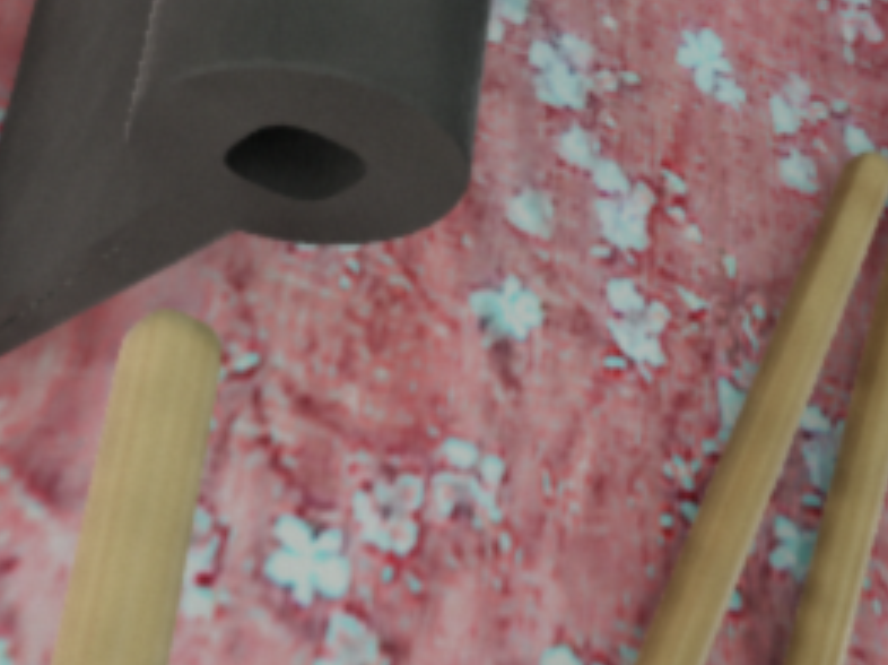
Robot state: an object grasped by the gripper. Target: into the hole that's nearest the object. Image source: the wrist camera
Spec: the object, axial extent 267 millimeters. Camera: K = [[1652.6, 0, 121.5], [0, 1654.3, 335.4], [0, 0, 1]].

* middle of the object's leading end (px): (177, 323)
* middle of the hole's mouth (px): (295, 164)
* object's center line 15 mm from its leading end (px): (141, 505)
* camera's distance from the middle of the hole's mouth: 13.1 cm
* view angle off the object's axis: 58°
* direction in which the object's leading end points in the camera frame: [0.18, -0.84, 0.52]
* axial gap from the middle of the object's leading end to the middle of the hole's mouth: 16.5 mm
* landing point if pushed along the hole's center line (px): (214, 131)
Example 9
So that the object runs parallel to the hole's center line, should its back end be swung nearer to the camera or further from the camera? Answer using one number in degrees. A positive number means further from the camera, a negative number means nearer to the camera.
8
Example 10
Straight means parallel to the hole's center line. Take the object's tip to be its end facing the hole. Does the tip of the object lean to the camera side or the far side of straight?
It leans to the far side, by 8°.
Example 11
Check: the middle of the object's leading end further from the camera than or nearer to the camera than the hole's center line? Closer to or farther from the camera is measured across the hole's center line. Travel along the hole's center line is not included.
nearer
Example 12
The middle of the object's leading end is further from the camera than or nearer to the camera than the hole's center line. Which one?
nearer
